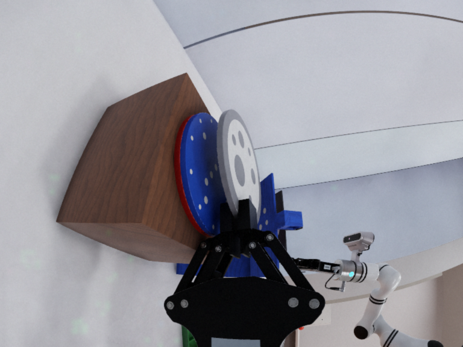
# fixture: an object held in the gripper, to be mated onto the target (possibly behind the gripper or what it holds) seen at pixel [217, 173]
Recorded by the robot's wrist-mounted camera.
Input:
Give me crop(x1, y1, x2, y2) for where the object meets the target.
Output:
crop(70, 60, 320, 310)
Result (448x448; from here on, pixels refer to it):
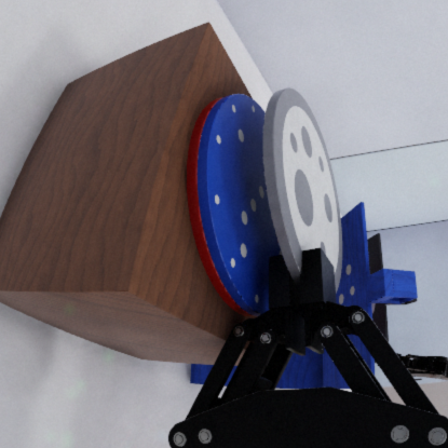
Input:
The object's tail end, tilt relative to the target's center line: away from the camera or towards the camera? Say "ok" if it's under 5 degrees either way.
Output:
ok
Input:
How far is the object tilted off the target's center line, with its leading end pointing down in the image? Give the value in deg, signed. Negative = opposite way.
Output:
1
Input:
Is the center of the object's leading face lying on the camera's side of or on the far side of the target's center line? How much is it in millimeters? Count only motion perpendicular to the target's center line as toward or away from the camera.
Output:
far side, 11.3 mm
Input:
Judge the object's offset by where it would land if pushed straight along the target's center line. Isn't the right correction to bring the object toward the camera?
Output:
Yes
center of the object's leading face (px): [307, 195]
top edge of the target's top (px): [248, 95]
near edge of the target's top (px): [210, 212]
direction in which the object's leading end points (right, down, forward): [-0.93, 0.17, 0.32]
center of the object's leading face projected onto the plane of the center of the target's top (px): [273, 200]
